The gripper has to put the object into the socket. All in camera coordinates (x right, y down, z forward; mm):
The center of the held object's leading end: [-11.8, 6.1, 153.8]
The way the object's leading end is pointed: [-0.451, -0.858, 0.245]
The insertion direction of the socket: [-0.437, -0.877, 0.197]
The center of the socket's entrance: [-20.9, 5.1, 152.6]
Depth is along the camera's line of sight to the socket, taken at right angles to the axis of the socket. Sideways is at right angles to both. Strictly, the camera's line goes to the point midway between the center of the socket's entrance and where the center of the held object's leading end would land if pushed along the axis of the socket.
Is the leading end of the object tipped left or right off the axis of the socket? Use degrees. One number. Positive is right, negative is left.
-0.9
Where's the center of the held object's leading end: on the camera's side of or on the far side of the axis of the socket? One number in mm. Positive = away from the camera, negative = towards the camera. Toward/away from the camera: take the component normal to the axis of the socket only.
1.3
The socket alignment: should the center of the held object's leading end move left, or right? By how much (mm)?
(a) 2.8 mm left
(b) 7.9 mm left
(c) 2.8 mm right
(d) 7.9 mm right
b
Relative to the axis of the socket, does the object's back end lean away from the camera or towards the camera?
Towards
